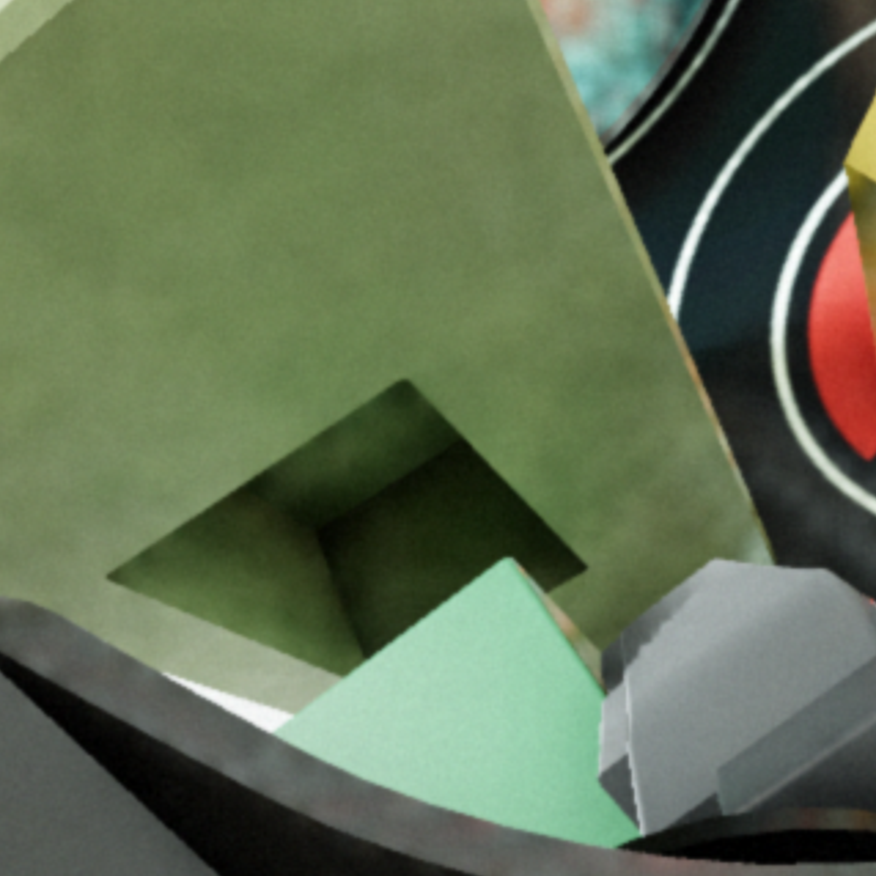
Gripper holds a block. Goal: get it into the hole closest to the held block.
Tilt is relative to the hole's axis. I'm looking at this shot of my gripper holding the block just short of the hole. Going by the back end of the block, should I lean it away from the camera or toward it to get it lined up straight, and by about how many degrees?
Toward the camera, 4°
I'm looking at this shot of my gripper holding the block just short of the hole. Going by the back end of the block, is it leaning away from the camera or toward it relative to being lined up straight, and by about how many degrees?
Away from the camera, 4°
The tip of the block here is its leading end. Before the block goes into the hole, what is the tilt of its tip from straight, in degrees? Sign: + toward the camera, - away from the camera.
+4°
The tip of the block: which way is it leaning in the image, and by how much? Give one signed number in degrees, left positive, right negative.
10°
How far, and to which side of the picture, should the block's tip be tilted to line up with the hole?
10° to the right
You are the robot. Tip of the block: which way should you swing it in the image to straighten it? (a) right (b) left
a
